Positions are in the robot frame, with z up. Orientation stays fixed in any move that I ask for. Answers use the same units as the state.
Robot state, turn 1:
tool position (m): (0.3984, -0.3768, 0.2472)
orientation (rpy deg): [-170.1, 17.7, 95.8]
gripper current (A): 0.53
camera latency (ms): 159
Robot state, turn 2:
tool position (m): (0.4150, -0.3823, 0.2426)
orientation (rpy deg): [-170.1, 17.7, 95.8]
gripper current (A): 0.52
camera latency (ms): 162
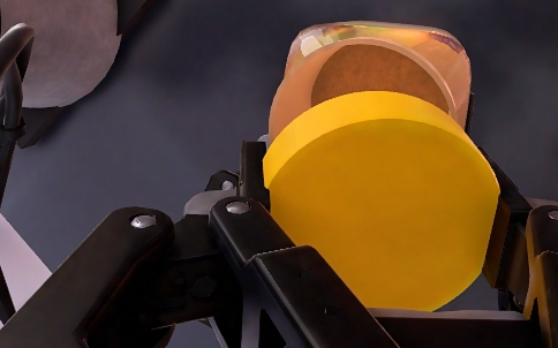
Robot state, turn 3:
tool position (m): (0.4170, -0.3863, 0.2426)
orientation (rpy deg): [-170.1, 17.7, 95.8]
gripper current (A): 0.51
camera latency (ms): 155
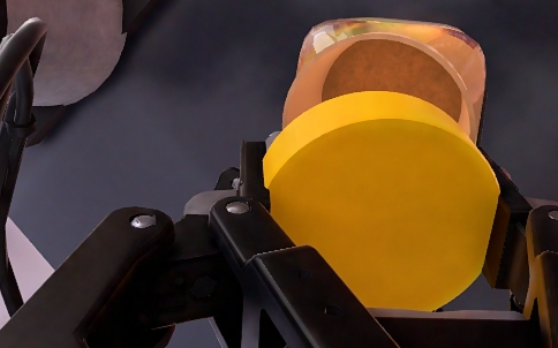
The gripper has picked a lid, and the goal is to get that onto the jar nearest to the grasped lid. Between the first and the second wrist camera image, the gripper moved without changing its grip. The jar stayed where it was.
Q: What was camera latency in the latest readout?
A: 155 ms

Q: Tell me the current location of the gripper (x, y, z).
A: (0.4170, -0.3863, 0.2426)

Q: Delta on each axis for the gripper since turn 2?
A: (0.0020, -0.0040, 0.0000)

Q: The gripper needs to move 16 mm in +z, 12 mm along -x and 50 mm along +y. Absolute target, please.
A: (0.4050, -0.3363, 0.2586)
